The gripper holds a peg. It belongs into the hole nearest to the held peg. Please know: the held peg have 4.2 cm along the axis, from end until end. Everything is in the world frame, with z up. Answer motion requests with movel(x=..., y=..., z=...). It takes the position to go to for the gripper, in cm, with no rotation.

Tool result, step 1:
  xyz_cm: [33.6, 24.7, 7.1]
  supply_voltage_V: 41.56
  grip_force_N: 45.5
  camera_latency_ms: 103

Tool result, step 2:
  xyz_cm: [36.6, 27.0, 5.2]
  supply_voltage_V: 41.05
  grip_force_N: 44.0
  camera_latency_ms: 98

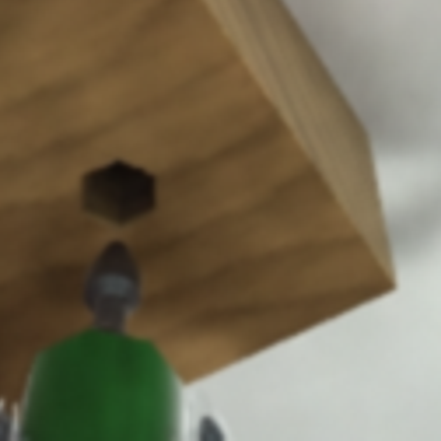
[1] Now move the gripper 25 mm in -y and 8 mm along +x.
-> movel(x=37.4, y=24.5, z=5.2)
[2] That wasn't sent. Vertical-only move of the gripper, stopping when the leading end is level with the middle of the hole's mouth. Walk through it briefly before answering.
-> Now at [36.6, 27.0, 5.2]
Move by [0.0, 0.0, -0.4]
x: 36.6 + 0.0 = 36.6
y: 27.0 + 0.0 = 27.0
z: 5.2 - 0.4 = 4.8
Answer: movel(x=36.6, y=27.0, z=4.8)
